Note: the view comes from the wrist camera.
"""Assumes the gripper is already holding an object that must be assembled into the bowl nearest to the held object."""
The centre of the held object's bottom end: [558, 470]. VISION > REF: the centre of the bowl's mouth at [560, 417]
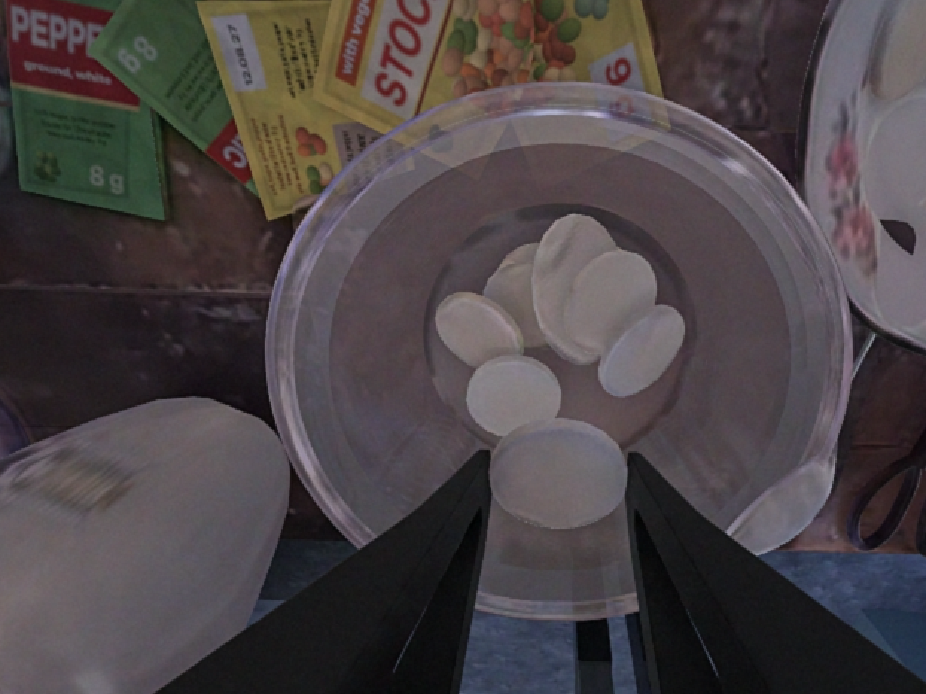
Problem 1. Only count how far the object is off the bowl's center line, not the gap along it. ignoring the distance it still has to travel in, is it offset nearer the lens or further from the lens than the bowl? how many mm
further from the lens, 10 mm
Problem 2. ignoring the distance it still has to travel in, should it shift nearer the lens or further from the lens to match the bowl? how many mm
nearer the lens, 10 mm
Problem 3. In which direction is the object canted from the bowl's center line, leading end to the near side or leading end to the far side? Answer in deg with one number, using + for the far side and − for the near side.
-11.4
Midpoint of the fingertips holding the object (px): [558, 467]
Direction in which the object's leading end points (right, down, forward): [-0.02, -0.51, 0.86]
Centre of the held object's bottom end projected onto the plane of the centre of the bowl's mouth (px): [558, 446]
